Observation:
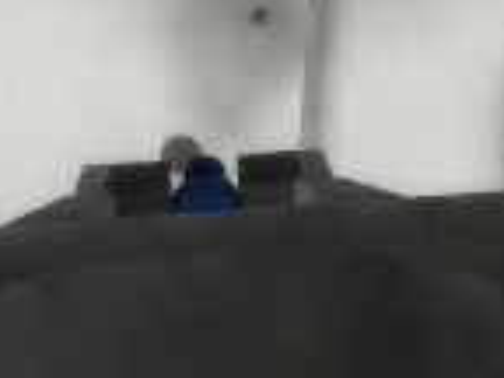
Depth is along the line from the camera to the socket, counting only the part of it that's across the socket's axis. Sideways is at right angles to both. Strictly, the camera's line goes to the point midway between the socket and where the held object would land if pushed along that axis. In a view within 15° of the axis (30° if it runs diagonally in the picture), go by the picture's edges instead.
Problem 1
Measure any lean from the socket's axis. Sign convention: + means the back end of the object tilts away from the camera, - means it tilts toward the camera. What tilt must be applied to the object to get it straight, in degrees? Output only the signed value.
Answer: +12
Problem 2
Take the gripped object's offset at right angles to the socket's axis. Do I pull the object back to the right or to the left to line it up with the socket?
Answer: left
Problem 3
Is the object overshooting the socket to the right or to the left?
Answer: right
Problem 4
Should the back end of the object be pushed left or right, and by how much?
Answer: Left, 7°
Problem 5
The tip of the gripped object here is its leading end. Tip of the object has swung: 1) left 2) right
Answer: 1
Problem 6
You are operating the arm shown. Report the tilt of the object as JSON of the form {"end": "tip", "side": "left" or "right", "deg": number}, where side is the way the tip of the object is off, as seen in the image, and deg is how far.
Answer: {"end": "tip", "side": "left", "deg": 7}
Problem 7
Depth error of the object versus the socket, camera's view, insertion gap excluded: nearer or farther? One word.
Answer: nearer
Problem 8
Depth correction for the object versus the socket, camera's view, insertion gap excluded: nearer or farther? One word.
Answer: farther
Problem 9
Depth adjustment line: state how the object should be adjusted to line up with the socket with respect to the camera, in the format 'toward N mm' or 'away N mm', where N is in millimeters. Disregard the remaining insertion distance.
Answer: away 3.2 mm
